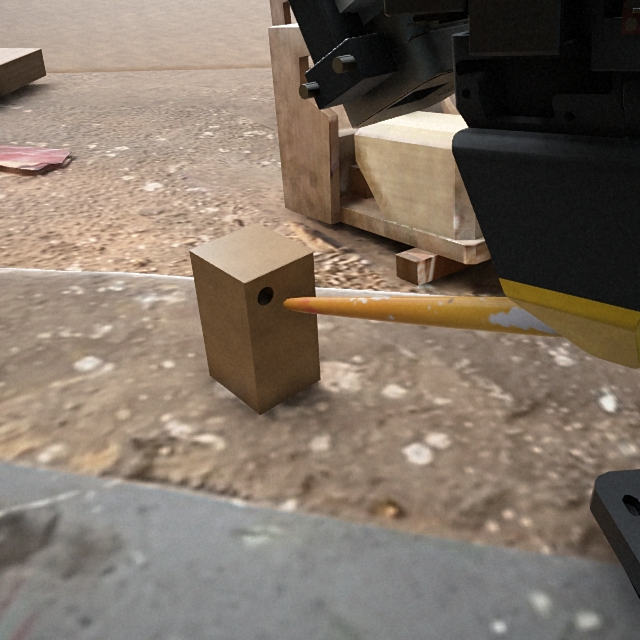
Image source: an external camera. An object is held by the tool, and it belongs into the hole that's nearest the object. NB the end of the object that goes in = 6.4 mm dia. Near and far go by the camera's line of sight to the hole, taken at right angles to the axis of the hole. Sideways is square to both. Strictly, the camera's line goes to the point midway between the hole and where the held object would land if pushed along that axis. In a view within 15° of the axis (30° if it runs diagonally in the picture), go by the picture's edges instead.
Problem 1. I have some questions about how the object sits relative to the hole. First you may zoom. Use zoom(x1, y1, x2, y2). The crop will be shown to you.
zoom(240, 260, 340, 360)
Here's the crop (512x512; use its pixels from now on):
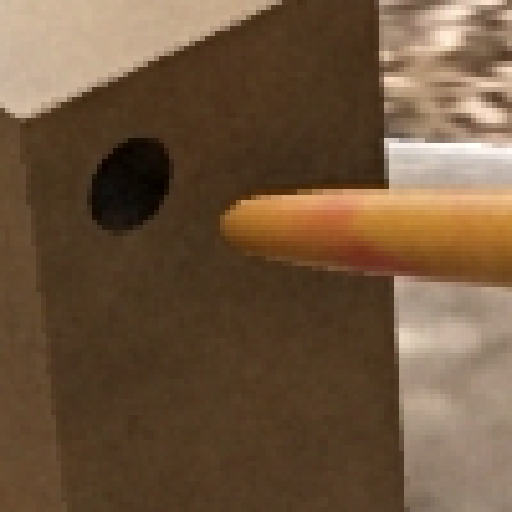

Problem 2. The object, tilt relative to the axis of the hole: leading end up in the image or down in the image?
Down

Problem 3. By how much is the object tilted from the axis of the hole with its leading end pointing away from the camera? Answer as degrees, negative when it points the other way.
14

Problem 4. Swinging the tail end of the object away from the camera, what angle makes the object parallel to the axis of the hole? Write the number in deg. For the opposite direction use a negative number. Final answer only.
14

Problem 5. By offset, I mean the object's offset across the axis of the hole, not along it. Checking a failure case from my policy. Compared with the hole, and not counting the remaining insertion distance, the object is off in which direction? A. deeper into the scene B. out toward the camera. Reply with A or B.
A

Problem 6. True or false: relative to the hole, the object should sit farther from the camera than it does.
False

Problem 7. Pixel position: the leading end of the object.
[230, 225]

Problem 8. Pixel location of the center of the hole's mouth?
[131, 185]

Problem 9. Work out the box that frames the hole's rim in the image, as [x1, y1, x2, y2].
[89, 136, 172, 233]

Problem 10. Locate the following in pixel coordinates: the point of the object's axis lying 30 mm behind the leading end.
[462, 237]

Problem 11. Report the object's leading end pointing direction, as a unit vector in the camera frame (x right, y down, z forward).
[-0.63, -0.05, 0.78]

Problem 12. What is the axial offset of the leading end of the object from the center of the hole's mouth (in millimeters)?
5.7 mm

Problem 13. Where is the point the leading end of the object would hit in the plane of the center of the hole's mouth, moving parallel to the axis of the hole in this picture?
[187, 199]

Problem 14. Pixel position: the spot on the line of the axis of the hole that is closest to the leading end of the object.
[174, 211]
